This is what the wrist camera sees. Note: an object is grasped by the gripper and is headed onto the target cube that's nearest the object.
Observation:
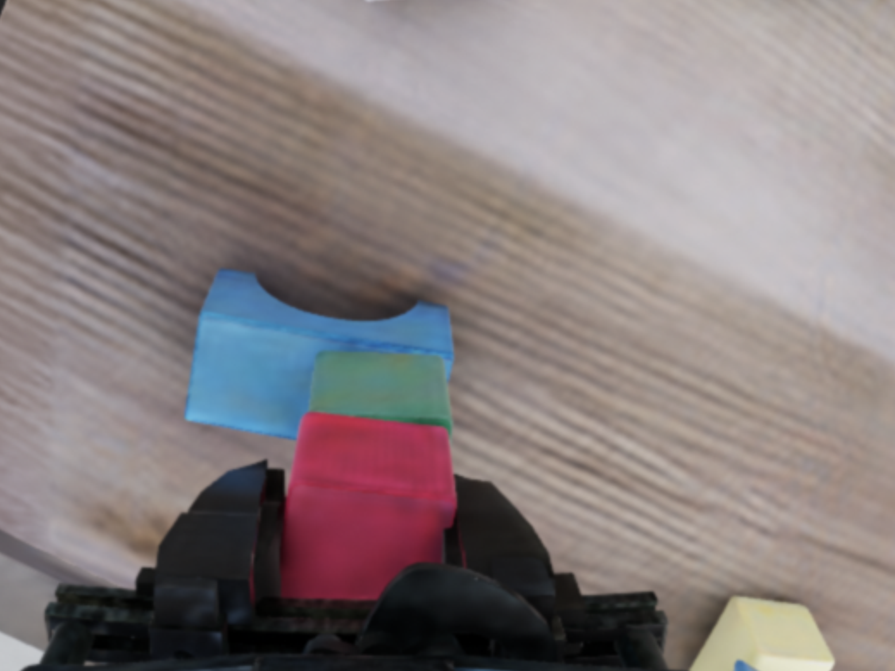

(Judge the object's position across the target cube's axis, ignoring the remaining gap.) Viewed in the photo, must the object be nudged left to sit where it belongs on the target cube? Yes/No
No
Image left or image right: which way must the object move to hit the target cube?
Image right
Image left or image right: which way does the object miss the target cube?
Image left
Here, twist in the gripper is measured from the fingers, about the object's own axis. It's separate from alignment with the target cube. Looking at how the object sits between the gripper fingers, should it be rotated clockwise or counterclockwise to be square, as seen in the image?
Counterclockwise
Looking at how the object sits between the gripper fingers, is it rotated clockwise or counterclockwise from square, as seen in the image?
Clockwise
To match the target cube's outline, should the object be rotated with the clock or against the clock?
against
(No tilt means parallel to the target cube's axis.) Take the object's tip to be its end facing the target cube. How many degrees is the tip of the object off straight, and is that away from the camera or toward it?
4°, away from the camera
